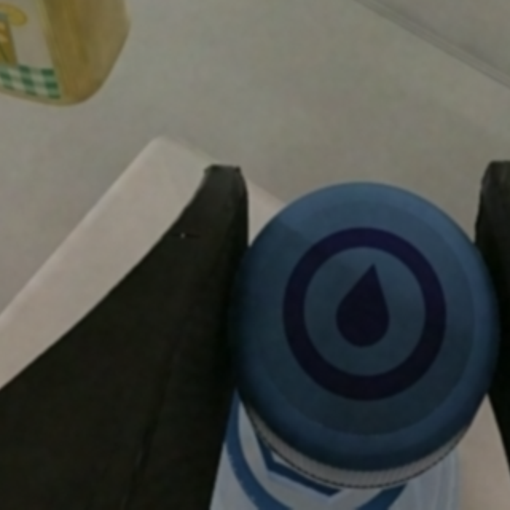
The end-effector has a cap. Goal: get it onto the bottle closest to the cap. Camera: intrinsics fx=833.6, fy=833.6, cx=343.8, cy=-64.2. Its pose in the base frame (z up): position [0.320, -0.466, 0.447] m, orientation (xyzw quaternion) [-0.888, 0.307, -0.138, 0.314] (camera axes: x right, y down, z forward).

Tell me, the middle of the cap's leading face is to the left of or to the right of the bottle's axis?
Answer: right

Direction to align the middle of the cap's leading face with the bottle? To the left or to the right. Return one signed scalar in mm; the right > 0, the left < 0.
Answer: -2.9

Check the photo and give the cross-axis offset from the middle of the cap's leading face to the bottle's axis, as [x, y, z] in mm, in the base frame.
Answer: [-2.2, 1.9, 0.0]

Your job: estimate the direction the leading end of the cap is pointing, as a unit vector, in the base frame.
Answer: [0.03, -0.01, -1.00]

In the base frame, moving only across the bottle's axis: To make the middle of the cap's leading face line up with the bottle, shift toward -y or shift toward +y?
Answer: +y

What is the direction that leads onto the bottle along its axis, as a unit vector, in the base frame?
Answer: [0.00, 0.00, -1.00]

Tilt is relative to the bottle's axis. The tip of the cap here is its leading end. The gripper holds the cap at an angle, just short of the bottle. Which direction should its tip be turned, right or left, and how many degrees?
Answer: Left, 2 degrees

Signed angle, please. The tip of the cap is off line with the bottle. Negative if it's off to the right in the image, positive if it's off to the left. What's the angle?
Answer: -2°

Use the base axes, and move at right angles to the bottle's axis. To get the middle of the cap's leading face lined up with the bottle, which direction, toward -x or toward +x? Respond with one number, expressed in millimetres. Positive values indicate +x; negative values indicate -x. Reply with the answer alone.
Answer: -2.2
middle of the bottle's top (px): [326, 397]
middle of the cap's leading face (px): [360, 339]
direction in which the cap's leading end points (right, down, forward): [-0.02, 0.63, 0.77]
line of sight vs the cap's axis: 14 degrees
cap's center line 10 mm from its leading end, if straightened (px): [365, 315]
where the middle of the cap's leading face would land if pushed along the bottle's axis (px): [345, 398]
